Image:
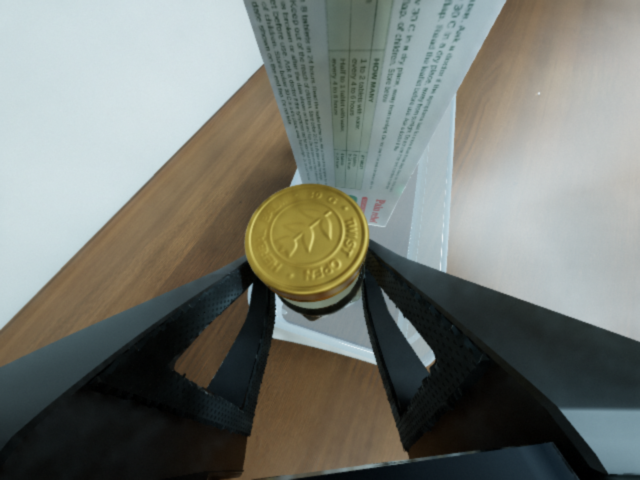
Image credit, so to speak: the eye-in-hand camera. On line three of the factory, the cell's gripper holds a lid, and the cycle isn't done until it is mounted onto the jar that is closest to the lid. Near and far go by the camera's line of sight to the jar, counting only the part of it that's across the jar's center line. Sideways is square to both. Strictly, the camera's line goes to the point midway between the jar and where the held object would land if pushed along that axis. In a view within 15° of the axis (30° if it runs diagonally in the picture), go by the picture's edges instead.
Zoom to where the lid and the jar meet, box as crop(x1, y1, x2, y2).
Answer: crop(220, 160, 400, 340)
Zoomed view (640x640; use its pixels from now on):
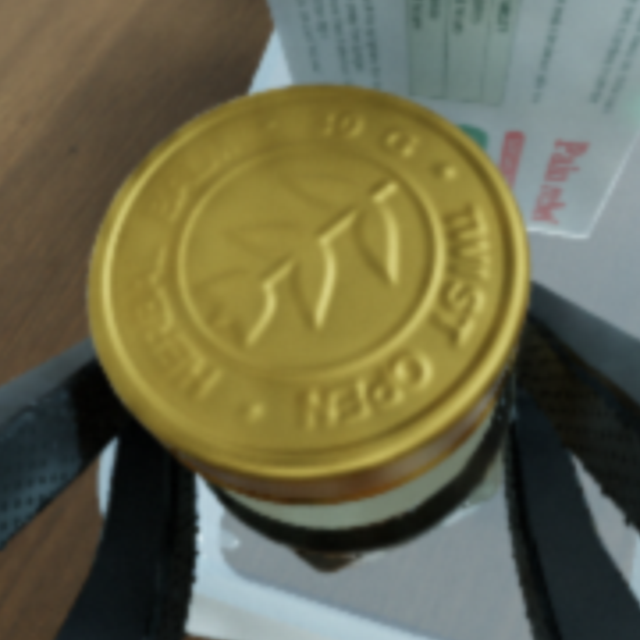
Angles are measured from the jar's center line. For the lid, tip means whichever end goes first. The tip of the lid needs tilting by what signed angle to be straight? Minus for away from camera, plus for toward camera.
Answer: -3°
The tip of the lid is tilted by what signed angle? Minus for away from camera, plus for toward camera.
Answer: +3°
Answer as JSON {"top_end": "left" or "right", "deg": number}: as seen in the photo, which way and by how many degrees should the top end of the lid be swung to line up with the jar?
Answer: {"top_end": "left", "deg": 3}
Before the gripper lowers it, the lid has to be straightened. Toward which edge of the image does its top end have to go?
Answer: Left
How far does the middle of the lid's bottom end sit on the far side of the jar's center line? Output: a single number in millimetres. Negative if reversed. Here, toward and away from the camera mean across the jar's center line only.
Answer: +4.0
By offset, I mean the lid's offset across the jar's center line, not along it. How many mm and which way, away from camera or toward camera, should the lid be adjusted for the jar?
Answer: 4.0 mm toward the camera.
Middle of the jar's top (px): [332, 350]
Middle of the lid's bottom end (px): [317, 299]
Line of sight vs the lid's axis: 26 deg
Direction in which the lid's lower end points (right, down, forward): [0.06, 0.44, 0.90]
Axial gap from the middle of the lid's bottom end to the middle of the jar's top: 5.0 mm
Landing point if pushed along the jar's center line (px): [324, 315]
